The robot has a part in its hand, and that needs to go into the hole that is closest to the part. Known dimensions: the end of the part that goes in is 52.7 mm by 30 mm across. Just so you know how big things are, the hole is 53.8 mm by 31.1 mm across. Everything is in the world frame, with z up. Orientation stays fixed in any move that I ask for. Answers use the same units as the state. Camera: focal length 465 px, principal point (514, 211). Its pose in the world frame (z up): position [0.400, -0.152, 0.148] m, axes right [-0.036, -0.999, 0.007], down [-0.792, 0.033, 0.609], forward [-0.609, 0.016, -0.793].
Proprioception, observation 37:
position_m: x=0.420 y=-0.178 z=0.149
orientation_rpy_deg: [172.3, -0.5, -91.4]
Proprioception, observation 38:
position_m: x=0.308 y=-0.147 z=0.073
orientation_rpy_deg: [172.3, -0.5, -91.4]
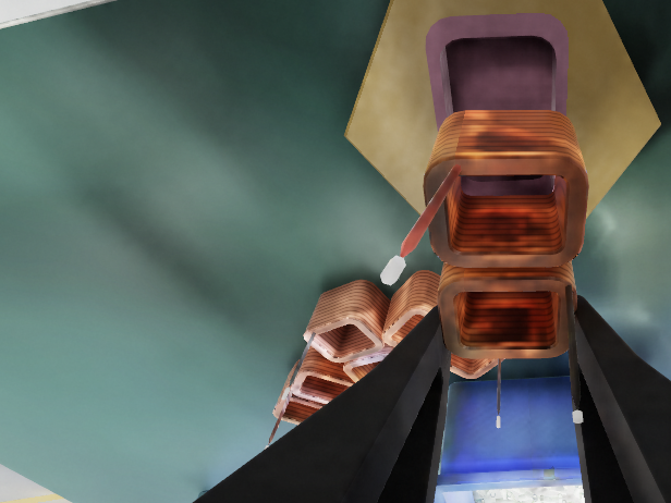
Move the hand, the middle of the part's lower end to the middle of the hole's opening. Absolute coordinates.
x=0.313 y=-0.145 z=0.040
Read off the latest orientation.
[172.3, -0.5, -91.4]
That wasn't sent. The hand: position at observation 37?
x=0.420 y=-0.178 z=0.149
